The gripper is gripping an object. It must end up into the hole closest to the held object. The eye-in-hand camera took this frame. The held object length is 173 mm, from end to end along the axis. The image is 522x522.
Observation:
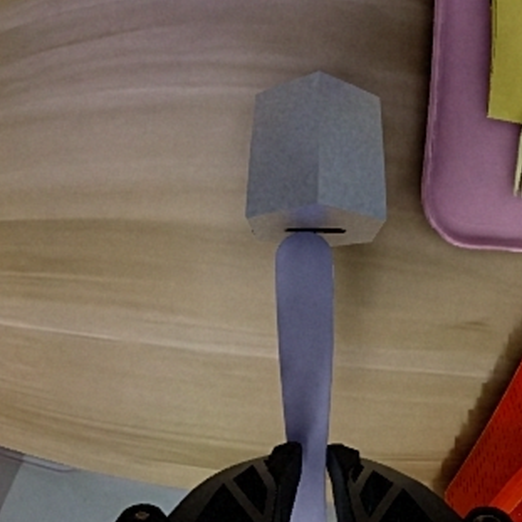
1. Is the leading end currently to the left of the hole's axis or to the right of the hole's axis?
Left
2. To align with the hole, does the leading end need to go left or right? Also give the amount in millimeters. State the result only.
Right, 3.4 mm
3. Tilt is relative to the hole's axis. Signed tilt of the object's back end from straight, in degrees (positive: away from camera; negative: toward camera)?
-5°
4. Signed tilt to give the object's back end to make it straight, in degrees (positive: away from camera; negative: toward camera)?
+5°
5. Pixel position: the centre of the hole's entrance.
[315, 230]
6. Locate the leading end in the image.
[305, 232]
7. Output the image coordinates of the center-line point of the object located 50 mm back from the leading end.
[303, 378]
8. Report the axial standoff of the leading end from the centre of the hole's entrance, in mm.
1.8 mm
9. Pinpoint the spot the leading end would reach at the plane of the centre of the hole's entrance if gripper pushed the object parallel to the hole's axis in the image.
[305, 227]
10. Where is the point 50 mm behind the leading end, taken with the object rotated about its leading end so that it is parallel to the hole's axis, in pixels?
[304, 377]
